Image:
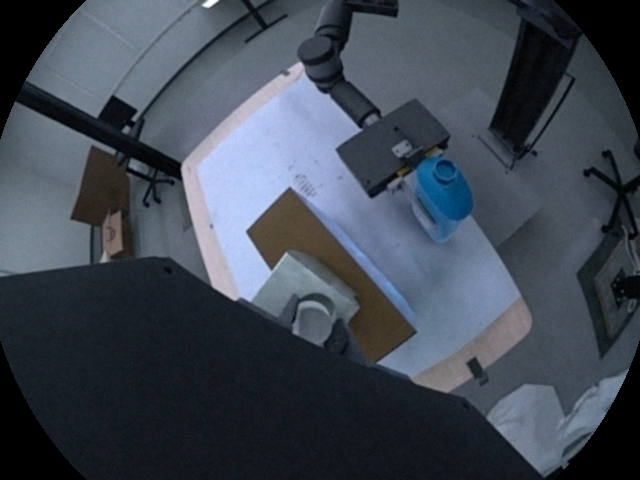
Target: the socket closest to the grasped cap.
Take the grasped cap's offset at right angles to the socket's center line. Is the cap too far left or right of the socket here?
left

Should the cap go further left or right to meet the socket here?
right

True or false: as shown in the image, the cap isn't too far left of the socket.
False

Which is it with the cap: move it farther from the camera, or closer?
Move it closer to the camera, 2.9 mm.

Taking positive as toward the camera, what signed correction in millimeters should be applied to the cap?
+2.9 mm

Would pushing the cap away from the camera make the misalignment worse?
Yes
